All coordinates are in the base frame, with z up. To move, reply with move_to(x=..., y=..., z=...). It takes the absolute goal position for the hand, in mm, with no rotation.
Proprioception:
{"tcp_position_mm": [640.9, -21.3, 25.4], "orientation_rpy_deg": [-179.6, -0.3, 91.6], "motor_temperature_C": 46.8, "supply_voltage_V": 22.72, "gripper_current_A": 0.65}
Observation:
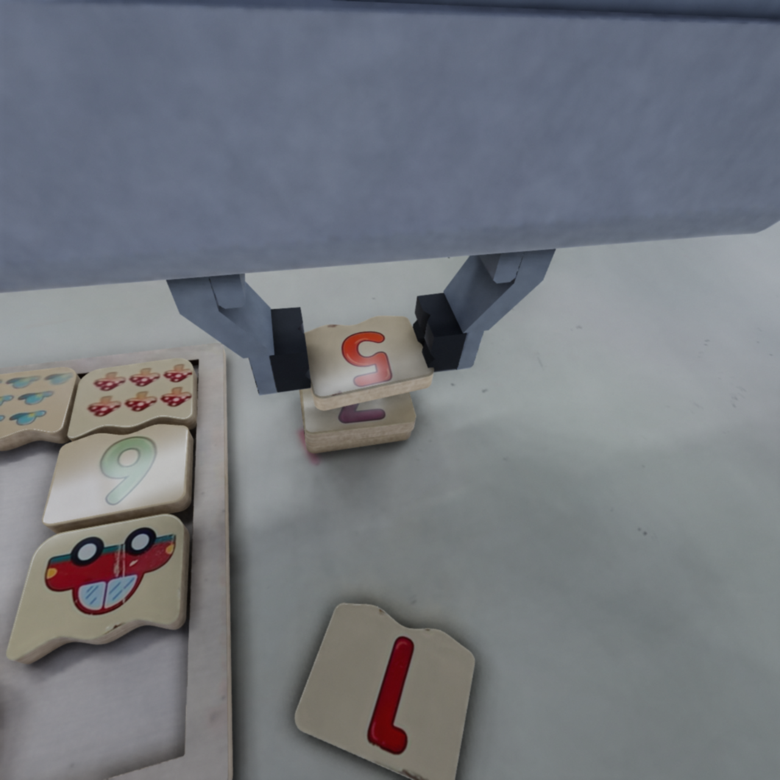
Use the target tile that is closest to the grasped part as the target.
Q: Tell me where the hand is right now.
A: [640.9, -21.3, 25.4]
